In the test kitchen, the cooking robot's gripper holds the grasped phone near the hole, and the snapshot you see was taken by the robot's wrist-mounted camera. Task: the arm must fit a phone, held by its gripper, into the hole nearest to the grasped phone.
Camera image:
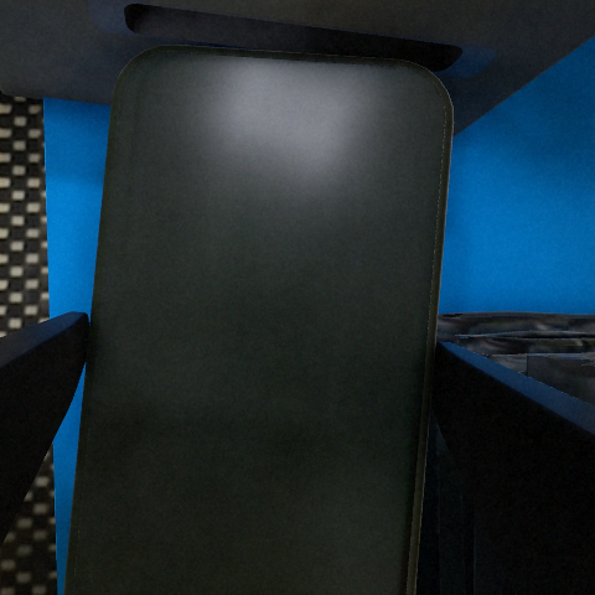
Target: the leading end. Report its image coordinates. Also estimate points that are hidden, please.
[283, 57]
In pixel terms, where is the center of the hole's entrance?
[293, 39]
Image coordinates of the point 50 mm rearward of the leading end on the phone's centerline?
[265, 261]
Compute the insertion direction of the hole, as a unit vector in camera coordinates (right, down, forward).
[0.09, -0.99, 0.08]
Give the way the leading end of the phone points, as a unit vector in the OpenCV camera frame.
[0.09, -1.00, 0.02]
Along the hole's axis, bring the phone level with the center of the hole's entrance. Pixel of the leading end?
[285, 39]
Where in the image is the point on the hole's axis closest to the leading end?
[292, 57]
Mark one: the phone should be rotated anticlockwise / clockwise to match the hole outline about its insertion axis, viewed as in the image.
clockwise
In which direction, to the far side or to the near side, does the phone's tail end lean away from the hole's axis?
Far side
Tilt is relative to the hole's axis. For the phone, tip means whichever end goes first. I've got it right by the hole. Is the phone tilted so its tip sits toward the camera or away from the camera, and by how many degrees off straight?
Tip toward the camera, 4°
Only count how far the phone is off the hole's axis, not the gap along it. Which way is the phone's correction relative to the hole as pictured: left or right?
Right
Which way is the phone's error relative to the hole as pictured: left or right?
Left
